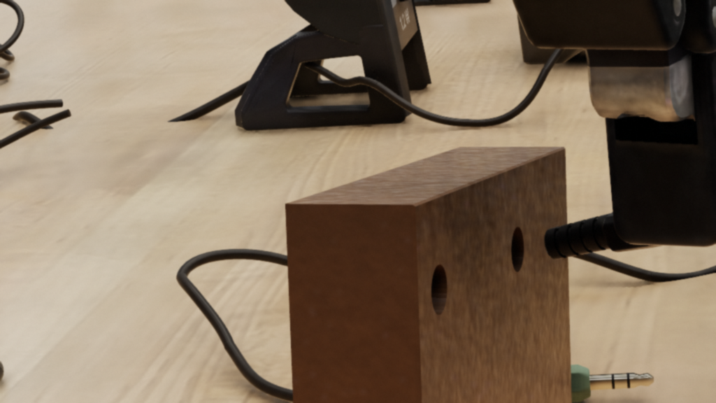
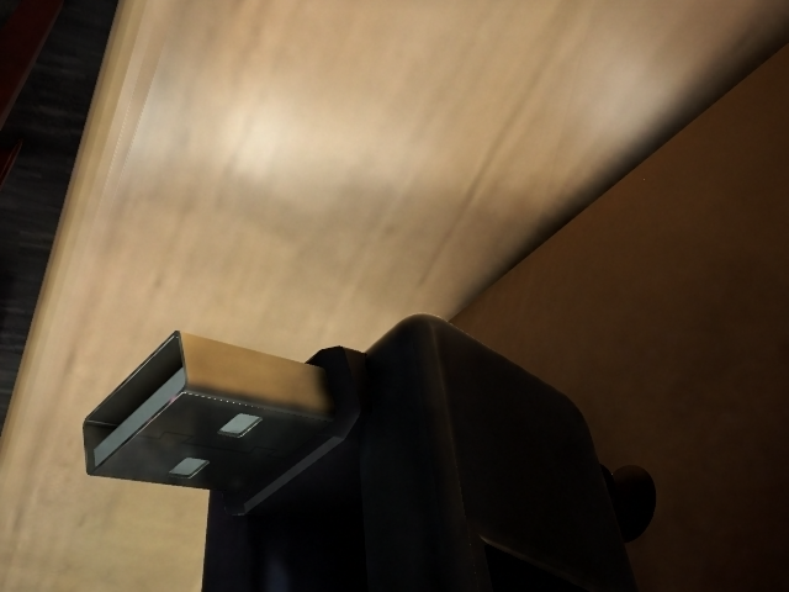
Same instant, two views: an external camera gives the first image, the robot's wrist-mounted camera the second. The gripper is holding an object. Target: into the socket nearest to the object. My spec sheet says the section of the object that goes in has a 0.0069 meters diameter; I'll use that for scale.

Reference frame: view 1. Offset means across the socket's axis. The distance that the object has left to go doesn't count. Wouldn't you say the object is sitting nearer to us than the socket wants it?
Yes

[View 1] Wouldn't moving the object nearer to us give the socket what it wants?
No

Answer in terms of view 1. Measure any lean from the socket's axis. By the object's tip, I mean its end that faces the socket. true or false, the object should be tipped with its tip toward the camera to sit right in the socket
true

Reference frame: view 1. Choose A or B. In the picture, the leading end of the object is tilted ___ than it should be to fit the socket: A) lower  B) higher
A

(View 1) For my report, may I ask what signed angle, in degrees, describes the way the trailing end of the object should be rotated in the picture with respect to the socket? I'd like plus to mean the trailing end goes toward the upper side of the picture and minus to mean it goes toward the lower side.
-12°

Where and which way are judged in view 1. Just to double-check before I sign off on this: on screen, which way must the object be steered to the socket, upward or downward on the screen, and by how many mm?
Downward, 1.1 mm

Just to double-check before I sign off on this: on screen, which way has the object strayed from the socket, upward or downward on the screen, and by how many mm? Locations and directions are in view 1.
Upward, 1.1 mm

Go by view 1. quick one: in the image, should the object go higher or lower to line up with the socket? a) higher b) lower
b
